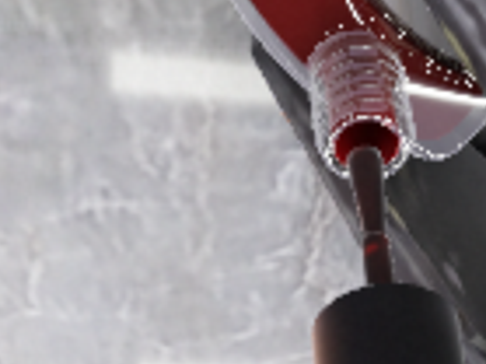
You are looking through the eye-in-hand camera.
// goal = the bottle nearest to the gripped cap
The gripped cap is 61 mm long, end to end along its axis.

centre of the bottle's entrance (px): (366, 146)
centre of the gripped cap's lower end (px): (364, 154)
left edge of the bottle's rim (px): (335, 149)
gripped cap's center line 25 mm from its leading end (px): (383, 330)
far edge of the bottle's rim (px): (369, 169)
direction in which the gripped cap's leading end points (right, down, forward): [-0.11, -0.81, 0.57]
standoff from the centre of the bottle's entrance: 6.7 mm
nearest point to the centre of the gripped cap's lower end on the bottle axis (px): (370, 185)
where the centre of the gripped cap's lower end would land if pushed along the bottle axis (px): (360, 114)
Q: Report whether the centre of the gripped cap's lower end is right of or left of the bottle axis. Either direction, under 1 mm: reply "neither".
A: neither
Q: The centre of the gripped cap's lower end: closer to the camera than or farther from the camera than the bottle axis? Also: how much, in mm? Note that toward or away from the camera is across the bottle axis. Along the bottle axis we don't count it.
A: closer, 4.8 mm
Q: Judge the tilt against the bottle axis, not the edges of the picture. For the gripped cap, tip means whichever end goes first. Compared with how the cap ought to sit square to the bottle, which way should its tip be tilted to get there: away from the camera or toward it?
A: Away from the camera
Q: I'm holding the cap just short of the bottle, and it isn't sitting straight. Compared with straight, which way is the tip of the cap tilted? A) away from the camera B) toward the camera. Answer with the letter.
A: B
